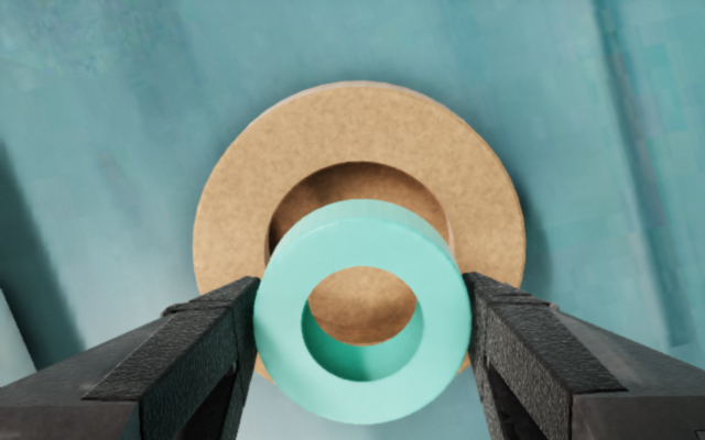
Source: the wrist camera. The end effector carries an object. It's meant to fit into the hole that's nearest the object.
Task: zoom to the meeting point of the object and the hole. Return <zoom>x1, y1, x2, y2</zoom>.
<zoom>220, 90, 570, 440</zoom>
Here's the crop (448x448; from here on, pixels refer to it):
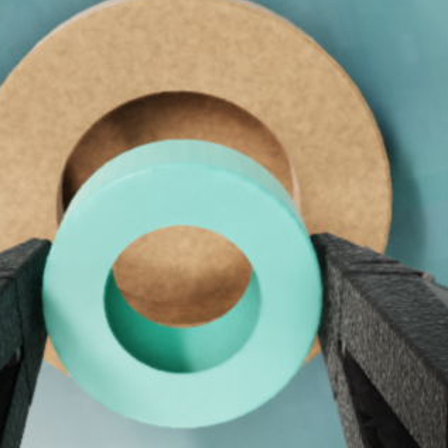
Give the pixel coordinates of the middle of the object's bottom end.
[182, 261]
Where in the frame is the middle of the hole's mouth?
[178, 210]
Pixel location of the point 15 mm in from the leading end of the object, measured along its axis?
[182, 291]
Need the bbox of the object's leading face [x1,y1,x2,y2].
[56, 138, 308, 379]
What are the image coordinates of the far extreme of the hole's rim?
[183, 324]
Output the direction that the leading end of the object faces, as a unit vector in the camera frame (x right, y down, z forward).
[0.01, -0.22, 0.97]
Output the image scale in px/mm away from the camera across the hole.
5.0
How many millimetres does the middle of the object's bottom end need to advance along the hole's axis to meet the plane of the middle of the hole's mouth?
22.5 mm
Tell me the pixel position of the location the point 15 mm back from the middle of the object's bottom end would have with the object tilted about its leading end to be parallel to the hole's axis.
[183, 294]
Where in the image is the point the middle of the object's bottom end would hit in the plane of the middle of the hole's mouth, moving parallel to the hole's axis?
[180, 222]
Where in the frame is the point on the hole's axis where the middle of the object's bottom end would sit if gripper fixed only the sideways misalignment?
[180, 249]
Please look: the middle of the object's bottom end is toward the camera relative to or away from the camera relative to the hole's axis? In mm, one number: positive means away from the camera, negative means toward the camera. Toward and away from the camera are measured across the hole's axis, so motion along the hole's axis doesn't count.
2.3
